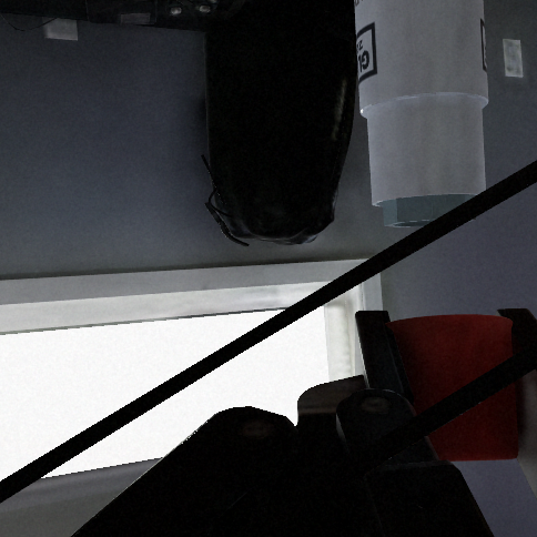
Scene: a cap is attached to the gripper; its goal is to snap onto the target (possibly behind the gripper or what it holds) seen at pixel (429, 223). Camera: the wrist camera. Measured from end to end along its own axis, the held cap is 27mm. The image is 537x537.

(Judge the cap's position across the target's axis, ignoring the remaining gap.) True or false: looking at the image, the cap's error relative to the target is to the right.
True
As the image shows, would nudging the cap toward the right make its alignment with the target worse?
Yes
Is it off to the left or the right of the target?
right
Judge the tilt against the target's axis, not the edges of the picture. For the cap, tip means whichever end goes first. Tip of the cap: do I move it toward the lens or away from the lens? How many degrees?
Toward the lens, 11°
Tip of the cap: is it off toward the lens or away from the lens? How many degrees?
Away from the lens, 11°
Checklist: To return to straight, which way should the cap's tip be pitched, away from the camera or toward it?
The tip should be pitched 11° toward the camera.
